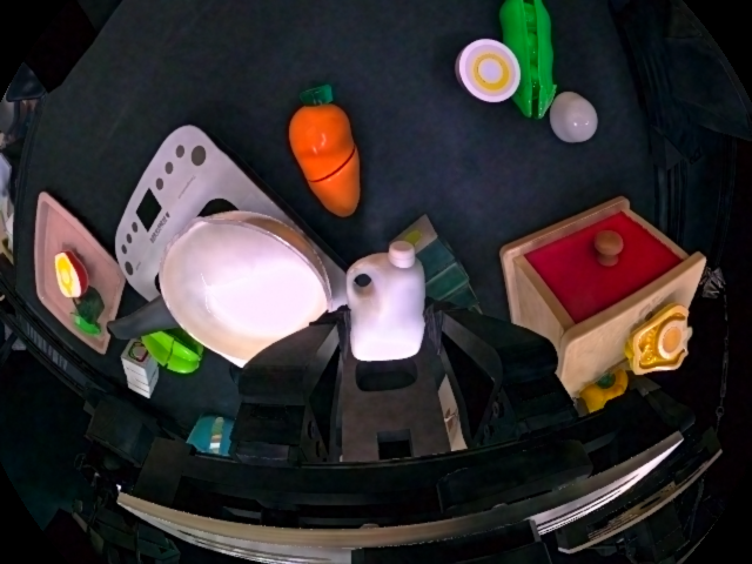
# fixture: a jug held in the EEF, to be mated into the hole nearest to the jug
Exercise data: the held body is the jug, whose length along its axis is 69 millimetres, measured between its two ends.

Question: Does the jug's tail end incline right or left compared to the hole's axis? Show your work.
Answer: Leading end at (385, 343)
50 mm back along its center line: (387, 278)
If it were straight, that would be at (381, 278)
The difference has a component of 6.7 px right
At about 2.0 px/mm, that's 6.7 / 2.0 = 3.4 mm
Its tail end leans asin(3.4 / 50) = 4° that way, so its leading end points left
So: right
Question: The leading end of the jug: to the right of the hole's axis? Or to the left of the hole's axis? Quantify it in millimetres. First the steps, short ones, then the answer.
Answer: Leading end at (385, 343), hole at (386, 372)
Gap along the axis ≈ 40.8 mm
Pushed straight in, it lands at (387, 379)
Its miss has a component of 1.1 px right
Scale that way ≈ 1.38 px/mm
Offset = 1.1 / 1.38 = 0.8 mm
So: 0.8 mm right
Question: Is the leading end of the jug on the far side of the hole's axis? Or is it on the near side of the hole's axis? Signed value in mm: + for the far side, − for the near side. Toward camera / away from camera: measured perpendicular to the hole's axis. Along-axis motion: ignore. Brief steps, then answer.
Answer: Leading end at (385, 343), hole at (386, 372)
Gap along the axis ≈ 40.8 mm
Pushed straight in, it lands at (387, 379)
Its miss has a component of 6.7 px to the near side
Scale that way ≈ 1.12 px/mm
Offset = 6.7 / 1.12 = 6.0 mm
So: -6.0
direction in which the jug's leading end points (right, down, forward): [0.00, 0.79, 0.61]
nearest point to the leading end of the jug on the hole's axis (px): (383, 336)
